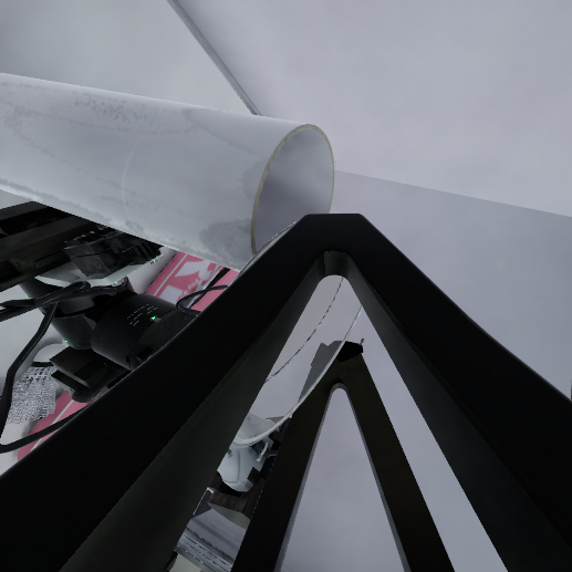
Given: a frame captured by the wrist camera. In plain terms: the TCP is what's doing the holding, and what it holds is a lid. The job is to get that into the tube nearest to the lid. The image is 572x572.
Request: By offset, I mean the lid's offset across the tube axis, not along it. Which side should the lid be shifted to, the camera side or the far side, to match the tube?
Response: The far side, 11.6 mm.

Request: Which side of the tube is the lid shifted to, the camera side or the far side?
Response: The camera side, 11.6 mm.

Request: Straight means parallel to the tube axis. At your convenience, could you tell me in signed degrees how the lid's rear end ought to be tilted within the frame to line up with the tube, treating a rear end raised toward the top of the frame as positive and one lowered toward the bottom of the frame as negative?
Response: +11°

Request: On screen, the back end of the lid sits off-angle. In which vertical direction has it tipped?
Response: Down

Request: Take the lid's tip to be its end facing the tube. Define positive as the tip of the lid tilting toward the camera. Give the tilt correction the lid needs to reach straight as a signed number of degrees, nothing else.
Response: 11

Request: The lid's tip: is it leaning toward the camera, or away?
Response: away
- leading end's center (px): [296, 299]
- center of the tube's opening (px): [305, 206]
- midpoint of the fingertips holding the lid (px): [337, 301]
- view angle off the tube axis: 65°
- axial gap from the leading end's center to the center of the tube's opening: 13.3 mm
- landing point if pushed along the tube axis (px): [262, 287]
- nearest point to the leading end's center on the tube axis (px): [334, 214]
